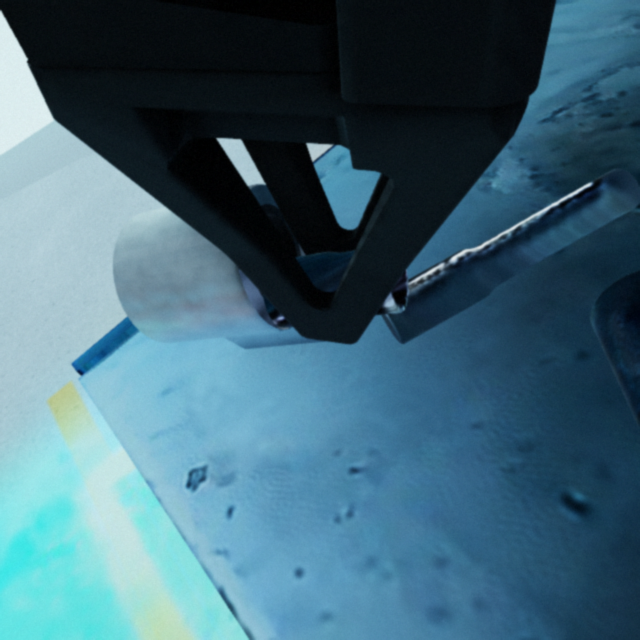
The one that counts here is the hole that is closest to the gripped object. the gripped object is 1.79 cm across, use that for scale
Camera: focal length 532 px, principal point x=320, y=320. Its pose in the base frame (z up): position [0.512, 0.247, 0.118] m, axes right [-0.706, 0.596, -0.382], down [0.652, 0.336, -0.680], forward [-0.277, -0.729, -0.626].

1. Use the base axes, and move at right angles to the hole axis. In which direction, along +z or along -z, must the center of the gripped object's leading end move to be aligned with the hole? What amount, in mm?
6.4 mm +z
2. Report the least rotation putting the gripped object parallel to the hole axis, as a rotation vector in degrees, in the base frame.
[0, 0, 1]
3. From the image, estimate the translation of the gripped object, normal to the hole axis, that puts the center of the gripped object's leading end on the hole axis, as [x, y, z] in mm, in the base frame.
[-6.2, -4.4, 6.4]
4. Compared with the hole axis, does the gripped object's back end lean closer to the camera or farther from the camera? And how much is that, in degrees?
1 degree closer
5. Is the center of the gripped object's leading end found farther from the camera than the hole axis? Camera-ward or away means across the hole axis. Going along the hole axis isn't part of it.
no
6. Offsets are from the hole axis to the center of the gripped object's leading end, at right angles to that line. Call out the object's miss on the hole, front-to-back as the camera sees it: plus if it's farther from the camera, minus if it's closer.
-2.0 mm
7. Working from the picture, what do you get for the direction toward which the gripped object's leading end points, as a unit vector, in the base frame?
[0.56, -0.83, -0.01]
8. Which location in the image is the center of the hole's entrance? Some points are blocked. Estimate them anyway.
x=277, y=257
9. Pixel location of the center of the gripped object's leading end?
x=280, y=294
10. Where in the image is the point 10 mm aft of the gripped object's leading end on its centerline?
x=314, y=289
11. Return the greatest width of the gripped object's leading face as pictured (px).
68
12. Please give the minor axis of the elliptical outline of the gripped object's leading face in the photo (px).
34
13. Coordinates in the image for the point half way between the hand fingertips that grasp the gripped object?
x=339, y=308
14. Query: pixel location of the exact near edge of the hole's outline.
x=253, y=259
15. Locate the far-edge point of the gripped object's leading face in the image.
x=296, y=290
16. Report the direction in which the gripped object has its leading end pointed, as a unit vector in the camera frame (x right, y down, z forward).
[-0.89, 0.09, 0.45]
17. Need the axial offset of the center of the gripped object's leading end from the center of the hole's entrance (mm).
0.4
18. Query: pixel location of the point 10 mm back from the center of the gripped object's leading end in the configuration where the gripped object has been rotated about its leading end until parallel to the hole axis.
x=314, y=289
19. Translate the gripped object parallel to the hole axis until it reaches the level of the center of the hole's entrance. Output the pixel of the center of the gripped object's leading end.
x=279, y=294
